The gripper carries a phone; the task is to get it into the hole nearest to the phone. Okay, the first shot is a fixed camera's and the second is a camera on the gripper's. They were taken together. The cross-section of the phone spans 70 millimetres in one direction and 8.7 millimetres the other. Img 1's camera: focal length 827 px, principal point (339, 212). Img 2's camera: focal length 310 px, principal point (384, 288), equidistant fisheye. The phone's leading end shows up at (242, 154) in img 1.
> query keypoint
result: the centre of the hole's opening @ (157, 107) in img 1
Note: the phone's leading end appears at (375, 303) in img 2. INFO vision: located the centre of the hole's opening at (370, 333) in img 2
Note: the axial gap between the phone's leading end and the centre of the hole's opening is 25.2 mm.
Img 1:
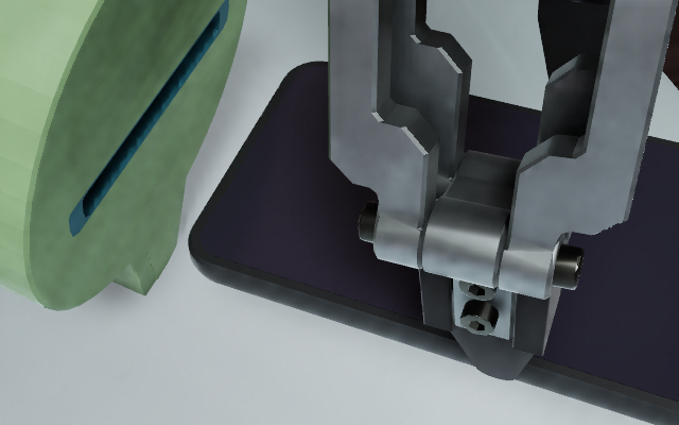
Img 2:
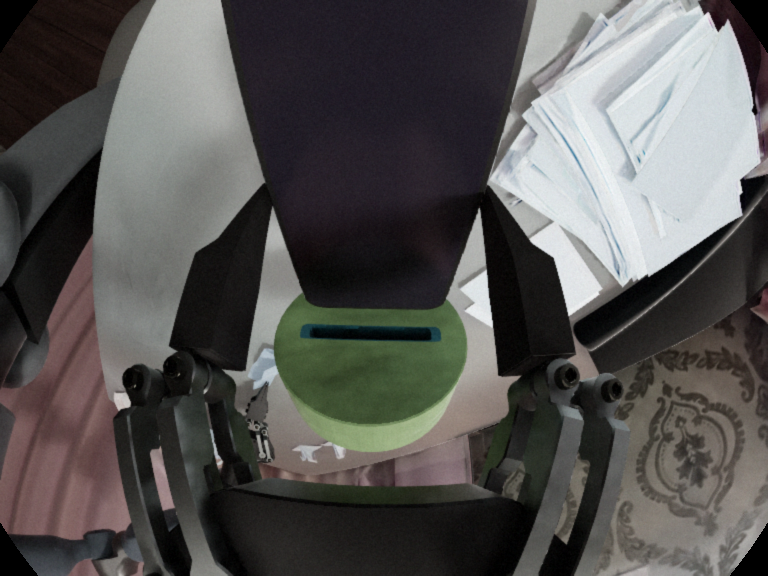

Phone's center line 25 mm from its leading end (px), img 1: (334, 179)
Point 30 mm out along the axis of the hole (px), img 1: (264, 153)
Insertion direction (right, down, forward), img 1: [-0.92, -0.40, 0.07]
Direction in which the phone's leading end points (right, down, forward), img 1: [-0.92, -0.26, 0.28]
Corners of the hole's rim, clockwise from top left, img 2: (311, 324), (430, 327), (432, 340), (308, 337)
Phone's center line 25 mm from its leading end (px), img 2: (375, 275)
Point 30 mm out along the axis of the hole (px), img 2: (369, 296)
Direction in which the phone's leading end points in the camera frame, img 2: [-0.02, 0.53, 0.85]
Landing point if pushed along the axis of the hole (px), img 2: (375, 333)
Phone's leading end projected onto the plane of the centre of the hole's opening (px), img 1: (152, 115)
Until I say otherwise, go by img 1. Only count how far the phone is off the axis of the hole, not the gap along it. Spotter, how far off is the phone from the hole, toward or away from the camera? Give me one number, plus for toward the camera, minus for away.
+2 mm
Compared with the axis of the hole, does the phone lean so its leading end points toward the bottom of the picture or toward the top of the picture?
Down
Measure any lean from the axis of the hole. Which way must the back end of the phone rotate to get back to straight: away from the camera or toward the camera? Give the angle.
Away from the camera, 12°
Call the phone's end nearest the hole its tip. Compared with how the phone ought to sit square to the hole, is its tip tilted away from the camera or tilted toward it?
Away from the camera
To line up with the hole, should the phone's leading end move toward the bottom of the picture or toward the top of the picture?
Up
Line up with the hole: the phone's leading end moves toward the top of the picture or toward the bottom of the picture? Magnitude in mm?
2 mm up
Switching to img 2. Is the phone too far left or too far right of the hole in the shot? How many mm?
Right, 3 mm
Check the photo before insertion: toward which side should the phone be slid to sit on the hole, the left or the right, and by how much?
The left, 3 mm
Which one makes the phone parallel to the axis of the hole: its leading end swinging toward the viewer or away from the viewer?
Toward
